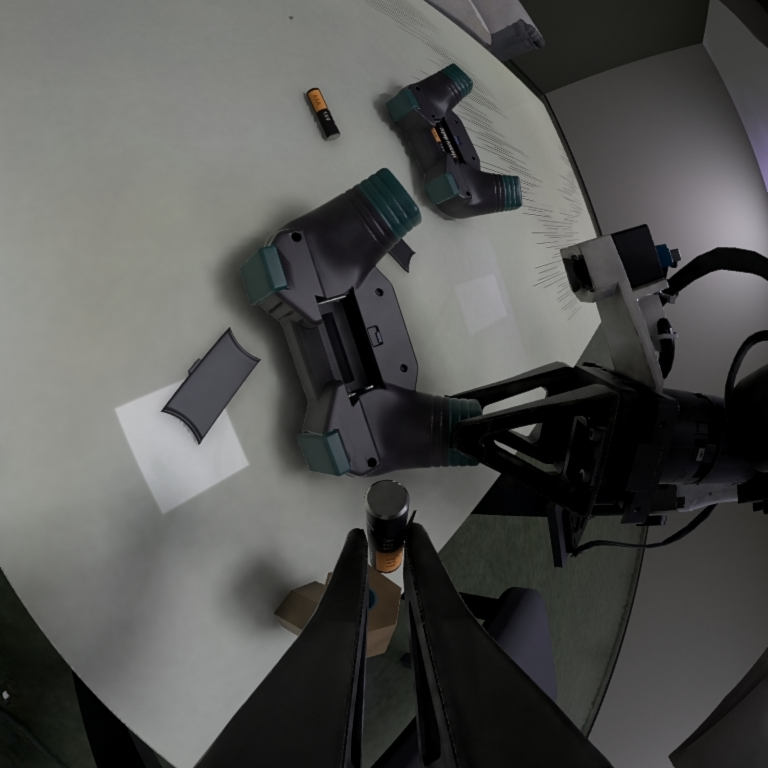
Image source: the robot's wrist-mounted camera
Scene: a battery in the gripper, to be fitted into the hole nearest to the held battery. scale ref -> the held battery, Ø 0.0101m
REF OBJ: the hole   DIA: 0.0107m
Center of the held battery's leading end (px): (385, 560)
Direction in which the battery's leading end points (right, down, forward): [0.00, 0.69, 0.72]
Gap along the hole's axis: 31 mm
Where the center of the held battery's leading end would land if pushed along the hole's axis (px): (373, 604)
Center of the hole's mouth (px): (361, 598)
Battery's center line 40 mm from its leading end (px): (386, 506)
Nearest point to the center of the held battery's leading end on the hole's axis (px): (370, 553)
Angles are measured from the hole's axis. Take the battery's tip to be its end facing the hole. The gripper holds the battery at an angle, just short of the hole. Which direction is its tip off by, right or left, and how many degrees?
Right, 5 degrees
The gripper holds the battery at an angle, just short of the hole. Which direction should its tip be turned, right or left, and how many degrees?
Left, 5 degrees
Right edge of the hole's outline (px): (375, 601)
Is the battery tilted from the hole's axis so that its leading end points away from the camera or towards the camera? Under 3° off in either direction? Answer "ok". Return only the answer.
Away
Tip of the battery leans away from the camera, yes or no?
Yes
